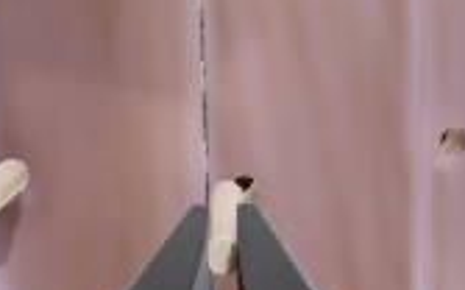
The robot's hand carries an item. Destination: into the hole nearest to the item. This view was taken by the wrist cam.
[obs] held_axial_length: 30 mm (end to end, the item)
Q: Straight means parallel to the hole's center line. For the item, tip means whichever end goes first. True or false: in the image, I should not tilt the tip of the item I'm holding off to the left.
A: False
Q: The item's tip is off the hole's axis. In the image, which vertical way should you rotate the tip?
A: Down
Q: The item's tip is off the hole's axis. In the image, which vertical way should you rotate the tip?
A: Down
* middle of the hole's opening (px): (244,191)
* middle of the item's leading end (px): (226,195)
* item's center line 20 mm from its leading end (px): (224,232)
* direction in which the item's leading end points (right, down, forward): [-0.05, -0.16, 0.99]
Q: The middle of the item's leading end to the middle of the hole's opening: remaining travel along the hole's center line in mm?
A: Unclear when looking along the axis: about 0 to 13 mm. A look from the side would settle it.
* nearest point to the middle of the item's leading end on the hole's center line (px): (246,197)
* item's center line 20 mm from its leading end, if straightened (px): (232,223)
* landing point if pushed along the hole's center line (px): (225,188)
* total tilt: 5°
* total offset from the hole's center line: 3 mm
